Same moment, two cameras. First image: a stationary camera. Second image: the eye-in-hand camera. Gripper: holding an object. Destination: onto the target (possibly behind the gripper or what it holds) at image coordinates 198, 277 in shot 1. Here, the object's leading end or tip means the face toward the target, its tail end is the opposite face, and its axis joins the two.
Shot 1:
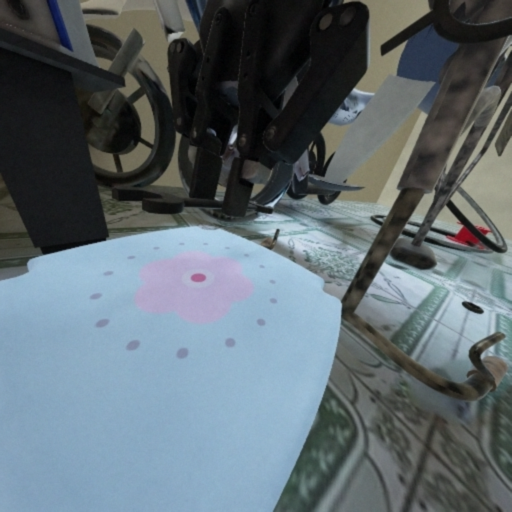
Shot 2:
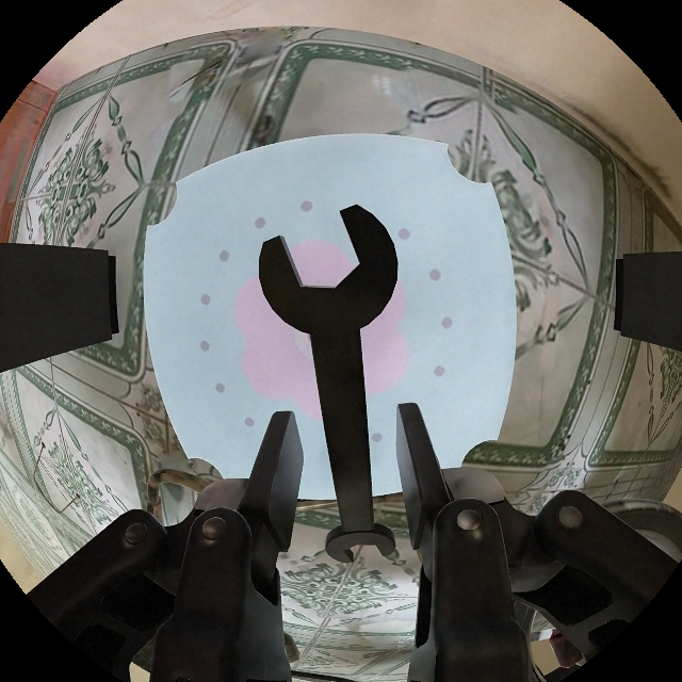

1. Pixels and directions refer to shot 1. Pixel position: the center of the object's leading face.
(220, 208)
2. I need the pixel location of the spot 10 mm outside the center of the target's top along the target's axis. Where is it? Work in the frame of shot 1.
(198, 267)
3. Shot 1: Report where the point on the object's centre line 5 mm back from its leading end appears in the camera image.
(221, 201)
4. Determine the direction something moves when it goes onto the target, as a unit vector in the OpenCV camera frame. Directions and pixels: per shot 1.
[-0.18, 0.87, 0.47]
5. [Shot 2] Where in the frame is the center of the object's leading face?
(351, 446)
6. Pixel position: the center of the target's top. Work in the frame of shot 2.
(319, 334)
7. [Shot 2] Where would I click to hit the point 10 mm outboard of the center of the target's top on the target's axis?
(317, 337)
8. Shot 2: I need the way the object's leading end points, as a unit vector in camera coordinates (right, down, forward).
[0.03, -0.29, 0.96]
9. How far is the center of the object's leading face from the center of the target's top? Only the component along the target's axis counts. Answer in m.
0.049 m
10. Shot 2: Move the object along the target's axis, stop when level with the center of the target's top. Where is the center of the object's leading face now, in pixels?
(351, 392)
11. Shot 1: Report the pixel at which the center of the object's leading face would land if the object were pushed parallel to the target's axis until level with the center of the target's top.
(216, 259)
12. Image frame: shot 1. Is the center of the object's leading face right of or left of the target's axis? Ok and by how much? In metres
right, 0.014 m
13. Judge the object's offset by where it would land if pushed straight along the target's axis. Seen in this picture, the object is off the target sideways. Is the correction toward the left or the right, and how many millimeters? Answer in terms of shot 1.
Toward the left, 14 mm
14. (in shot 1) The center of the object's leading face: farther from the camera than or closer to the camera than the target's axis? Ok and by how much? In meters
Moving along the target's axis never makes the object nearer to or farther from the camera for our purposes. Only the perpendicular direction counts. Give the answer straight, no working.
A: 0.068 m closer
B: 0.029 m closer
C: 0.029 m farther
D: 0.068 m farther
C
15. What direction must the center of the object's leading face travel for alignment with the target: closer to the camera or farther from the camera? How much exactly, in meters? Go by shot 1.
closer, 0.029 m
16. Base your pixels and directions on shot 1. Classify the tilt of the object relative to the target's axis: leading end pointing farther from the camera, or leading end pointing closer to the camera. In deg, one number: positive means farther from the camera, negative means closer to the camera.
-4
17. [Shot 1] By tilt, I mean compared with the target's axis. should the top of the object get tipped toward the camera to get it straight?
yes
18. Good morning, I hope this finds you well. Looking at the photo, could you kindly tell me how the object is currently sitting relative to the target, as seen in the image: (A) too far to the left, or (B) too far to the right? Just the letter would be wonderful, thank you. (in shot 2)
B
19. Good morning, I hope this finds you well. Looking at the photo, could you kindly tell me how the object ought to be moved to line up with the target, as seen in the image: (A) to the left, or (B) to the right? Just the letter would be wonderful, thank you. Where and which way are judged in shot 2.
A
